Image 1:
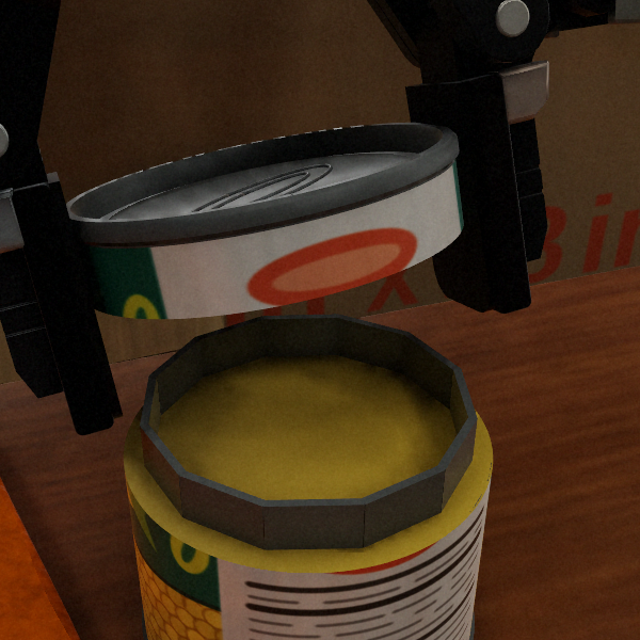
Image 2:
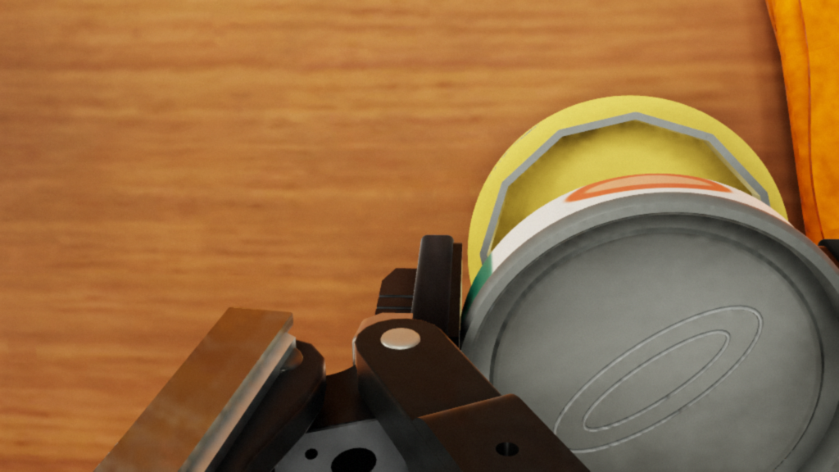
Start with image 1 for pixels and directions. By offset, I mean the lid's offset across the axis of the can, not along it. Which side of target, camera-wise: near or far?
Far.
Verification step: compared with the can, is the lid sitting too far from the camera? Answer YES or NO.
YES
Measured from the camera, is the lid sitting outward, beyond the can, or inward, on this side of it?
Outward
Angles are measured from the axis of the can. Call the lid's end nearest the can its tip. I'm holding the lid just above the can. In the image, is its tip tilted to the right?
Yes
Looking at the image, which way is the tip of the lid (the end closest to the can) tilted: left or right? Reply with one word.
right
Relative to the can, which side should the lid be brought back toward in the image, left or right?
Right
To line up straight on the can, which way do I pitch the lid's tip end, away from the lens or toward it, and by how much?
Away from the lens, 12°
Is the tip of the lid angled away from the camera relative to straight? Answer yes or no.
no
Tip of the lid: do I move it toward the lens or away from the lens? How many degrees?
Away from the lens, 12°
